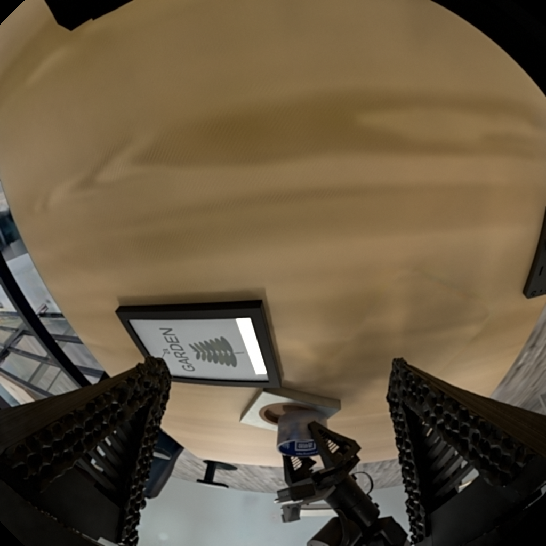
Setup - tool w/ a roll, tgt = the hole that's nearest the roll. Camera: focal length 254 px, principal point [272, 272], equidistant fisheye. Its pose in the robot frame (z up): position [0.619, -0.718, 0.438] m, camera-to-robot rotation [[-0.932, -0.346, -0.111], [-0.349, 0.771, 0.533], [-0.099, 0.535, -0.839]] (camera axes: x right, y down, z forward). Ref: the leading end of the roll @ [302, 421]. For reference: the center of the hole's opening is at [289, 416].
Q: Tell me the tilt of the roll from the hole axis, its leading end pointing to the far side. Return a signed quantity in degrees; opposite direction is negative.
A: 4.0
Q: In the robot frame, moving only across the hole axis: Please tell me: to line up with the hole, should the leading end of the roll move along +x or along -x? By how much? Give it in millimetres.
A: 26.1 mm +x
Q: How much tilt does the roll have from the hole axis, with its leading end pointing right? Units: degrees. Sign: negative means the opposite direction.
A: -1.8
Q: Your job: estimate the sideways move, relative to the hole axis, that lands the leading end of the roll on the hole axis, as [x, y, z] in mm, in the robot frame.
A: [26.1, -1.8, 0.0]
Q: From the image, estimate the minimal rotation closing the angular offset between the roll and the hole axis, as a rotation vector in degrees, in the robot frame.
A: [-4, 0, 0]
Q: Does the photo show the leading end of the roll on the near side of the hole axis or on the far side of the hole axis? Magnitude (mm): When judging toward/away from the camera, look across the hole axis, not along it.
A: Can't tell exactly from this view: somewhere between 0.0 mm and 17.0 mm to the far side. I'd look again from closer, or from another side.
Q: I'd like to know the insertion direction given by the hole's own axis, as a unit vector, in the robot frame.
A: [0.00, 0.00, -1.00]
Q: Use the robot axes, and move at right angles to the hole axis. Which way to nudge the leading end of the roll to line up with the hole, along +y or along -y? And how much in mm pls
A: Hard to tell from this view: probably between 10.0 mm -y and 4.0 mm +y. A closer look or another angle would help.
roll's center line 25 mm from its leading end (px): [302, 434]
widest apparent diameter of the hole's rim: 51 px
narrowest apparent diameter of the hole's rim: 21 px
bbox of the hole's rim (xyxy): [263, 404, 314, 425]
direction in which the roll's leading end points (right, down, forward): [0.07, -0.47, 0.88]
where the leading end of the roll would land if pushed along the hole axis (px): [302, 419]
